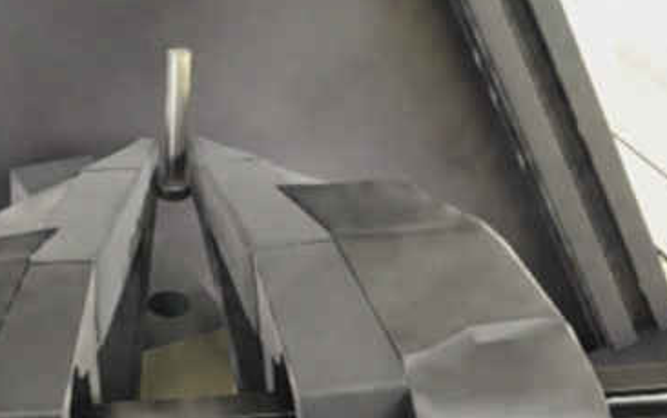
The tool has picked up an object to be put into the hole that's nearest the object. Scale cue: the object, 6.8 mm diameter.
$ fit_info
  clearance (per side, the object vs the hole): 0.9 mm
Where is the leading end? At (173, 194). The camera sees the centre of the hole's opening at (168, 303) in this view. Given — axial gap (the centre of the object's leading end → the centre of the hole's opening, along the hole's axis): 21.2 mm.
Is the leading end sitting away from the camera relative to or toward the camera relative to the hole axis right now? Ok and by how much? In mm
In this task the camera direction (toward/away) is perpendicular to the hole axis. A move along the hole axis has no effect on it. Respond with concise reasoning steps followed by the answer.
Leading end at (173, 194), hole at (168, 303)
Gap along the axis ≈ 21.2 mm
Pushed straight in, it lands at (170, 288)
Its miss has a component of 15.1 px away from the camera
Scale that way ≈ 2.99 px/mm
Offset = 15.1 / 2.99 = 5.1 mm
Answer: Away, 5.1 mm
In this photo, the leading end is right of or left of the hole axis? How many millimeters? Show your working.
Leading end at (173, 194), hole at (168, 303)
Gap along the axis ≈ 21.2 mm
Pushed straight in, it lands at (170, 288)
Its miss has a component of 1.3 px right
Scale that way ≈ 5.06 px/mm
Offset = 1.3 / 5.06 = 0.3 mm
Answer: Right, 0.3 mm
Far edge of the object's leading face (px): (173, 186)
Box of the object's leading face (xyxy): [155, 186, 191, 202]
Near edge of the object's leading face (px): (173, 202)
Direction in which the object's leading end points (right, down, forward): [-0.03, 0.95, 0.32]
